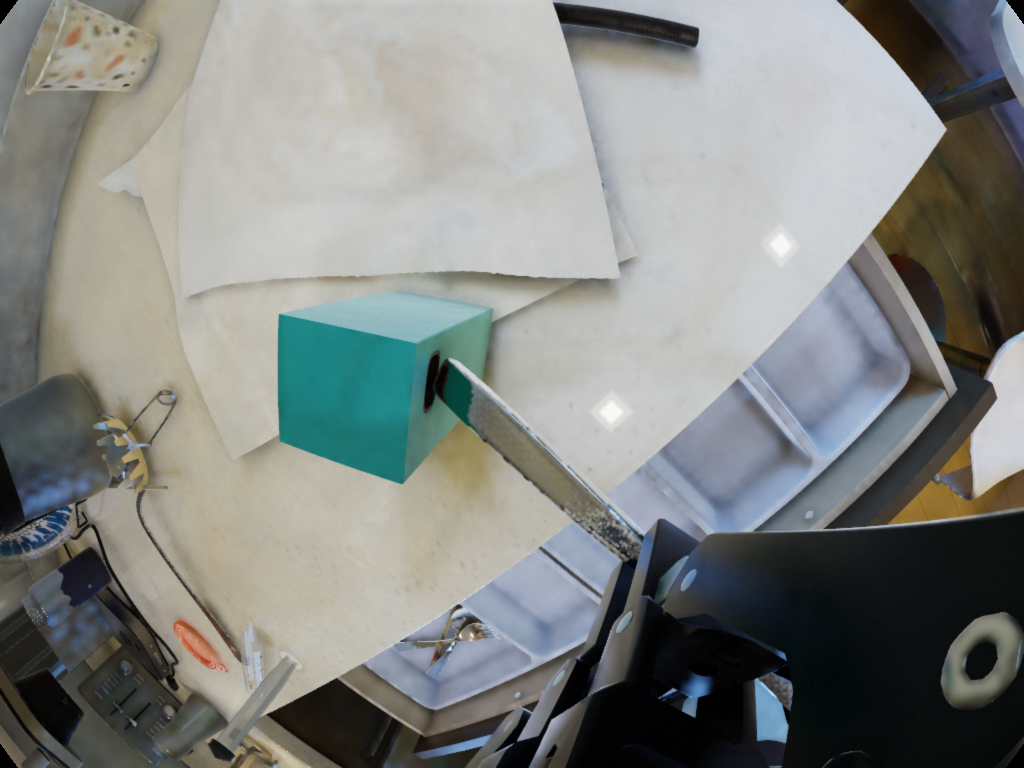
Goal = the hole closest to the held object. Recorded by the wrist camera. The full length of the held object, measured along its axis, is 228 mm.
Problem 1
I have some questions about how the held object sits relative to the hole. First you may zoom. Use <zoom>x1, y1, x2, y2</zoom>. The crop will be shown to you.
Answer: <zoom>390, 280, 560, 450</zoom>
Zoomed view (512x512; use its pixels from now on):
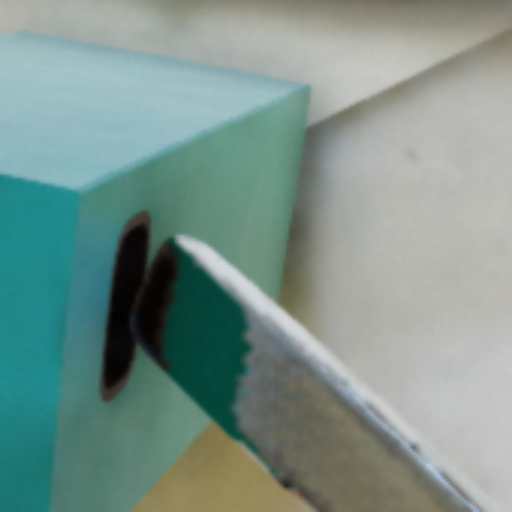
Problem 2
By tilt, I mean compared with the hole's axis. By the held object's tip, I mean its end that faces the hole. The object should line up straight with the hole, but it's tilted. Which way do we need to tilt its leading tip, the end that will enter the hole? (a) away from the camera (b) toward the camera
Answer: b
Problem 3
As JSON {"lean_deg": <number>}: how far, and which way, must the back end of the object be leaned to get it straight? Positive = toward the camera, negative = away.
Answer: {"lean_deg": -22}
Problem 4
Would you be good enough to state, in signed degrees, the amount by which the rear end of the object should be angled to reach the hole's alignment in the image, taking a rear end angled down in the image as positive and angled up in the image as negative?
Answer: -24°
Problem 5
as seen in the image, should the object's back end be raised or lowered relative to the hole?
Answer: it should be raised.
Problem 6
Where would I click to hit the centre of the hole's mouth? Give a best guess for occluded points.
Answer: [125, 307]
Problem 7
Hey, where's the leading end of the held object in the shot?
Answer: [152, 276]
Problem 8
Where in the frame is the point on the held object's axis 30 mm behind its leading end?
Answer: [324, 437]
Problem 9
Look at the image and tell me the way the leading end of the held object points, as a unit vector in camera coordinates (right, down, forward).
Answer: [-0.67, -0.56, 0.48]
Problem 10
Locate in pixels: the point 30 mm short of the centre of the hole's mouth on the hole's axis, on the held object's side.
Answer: [378, 368]
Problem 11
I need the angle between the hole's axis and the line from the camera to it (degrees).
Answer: 71 deg
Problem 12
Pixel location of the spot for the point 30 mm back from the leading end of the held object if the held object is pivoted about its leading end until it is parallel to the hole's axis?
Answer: [405, 336]
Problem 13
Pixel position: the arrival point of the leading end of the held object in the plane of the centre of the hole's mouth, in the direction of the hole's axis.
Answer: [136, 273]
